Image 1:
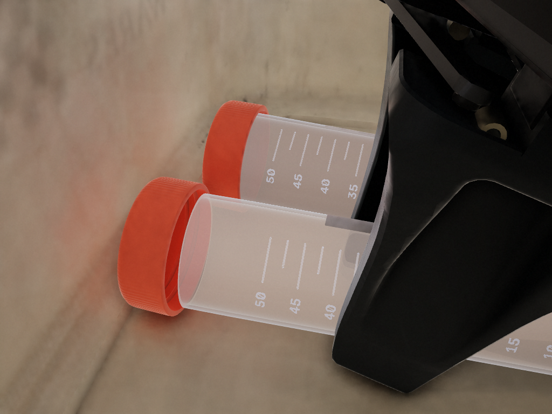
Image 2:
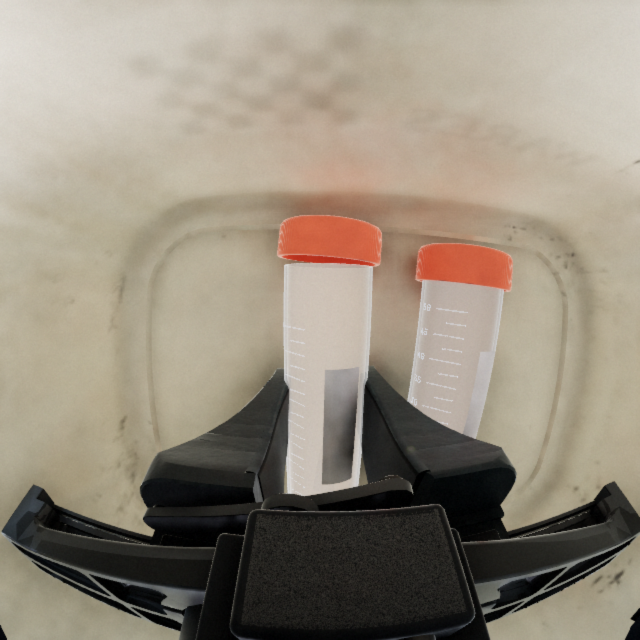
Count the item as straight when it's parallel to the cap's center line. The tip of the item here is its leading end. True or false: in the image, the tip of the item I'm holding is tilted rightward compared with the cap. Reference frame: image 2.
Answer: False
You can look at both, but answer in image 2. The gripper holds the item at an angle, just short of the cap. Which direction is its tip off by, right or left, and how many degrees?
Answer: Left, 4 degrees
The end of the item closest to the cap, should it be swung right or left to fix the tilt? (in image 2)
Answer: It should be swung right.
